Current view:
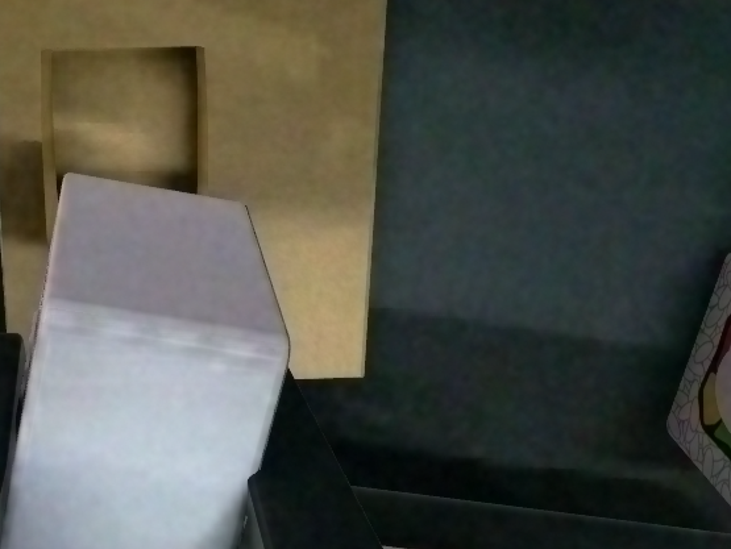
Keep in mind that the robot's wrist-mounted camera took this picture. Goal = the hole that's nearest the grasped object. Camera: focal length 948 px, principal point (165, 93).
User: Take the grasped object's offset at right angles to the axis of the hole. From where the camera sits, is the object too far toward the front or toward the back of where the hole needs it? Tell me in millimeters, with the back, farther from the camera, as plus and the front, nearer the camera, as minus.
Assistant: +9.0 mm

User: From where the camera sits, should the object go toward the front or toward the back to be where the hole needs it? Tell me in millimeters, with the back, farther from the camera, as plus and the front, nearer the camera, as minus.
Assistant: -9.0 mm

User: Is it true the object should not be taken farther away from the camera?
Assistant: Yes

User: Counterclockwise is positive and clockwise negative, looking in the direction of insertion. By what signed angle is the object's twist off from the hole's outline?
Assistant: -12°
